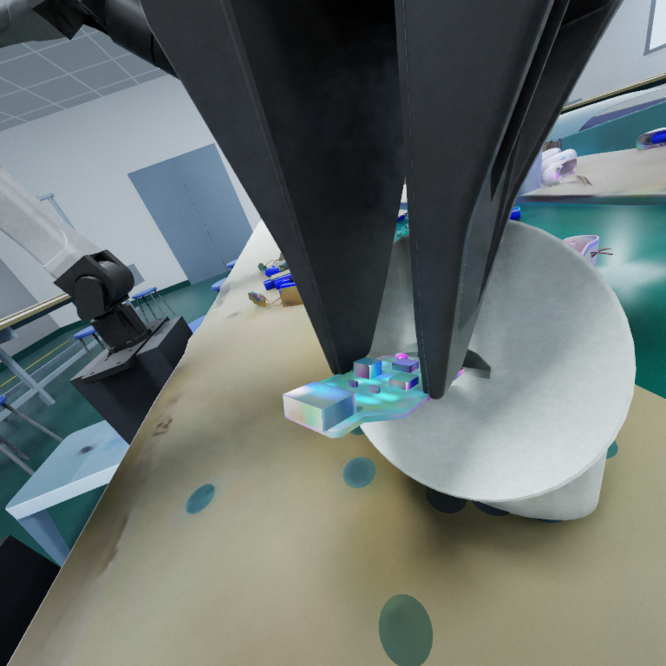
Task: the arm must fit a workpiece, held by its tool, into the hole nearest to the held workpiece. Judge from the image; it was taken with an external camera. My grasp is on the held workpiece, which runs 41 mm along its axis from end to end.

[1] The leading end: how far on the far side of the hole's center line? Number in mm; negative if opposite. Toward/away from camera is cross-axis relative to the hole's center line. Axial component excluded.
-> 0.4

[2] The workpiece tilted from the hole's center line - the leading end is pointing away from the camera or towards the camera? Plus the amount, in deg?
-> 2 degrees towards
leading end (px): [425, 358]
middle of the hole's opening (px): [438, 356]
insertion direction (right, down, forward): [0.68, 0.00, 0.74]
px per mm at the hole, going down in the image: 3.8
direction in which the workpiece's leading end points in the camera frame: [0.67, -0.16, 0.72]
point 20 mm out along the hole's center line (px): [400, 361]
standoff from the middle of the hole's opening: 7.2 mm
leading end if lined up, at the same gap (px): [426, 358]
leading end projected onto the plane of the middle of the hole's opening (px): [436, 357]
